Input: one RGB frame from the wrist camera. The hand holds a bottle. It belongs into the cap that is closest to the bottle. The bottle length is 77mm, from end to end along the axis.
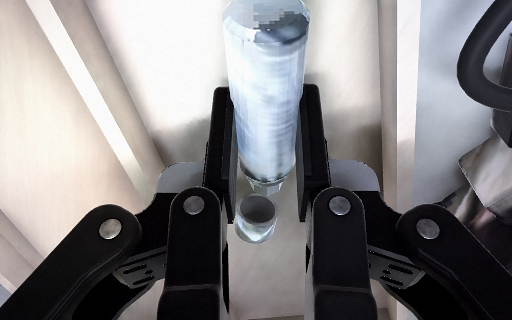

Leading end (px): (266, 181)
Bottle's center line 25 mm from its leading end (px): (266, 142)
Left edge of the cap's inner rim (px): (240, 205)
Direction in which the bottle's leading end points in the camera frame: [0.02, 0.59, 0.81]
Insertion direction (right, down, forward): [-0.13, 0.73, 0.67]
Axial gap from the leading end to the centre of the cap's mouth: 13.4 mm
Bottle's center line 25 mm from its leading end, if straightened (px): (276, 133)
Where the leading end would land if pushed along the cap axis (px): (261, 203)
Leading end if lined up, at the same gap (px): (262, 187)
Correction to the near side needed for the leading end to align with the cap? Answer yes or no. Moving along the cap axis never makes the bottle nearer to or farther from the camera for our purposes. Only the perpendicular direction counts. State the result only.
Yes
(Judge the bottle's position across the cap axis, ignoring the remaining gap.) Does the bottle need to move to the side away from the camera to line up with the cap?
No
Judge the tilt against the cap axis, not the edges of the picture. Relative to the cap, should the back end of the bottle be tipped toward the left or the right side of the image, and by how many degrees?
Toward the right side, 7 degrees
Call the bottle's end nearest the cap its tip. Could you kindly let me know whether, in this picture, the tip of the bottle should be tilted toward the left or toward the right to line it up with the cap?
The tip should be tilted toward the left.
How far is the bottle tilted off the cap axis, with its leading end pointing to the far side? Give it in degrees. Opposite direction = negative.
13
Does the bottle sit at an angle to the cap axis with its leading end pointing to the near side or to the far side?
Far side
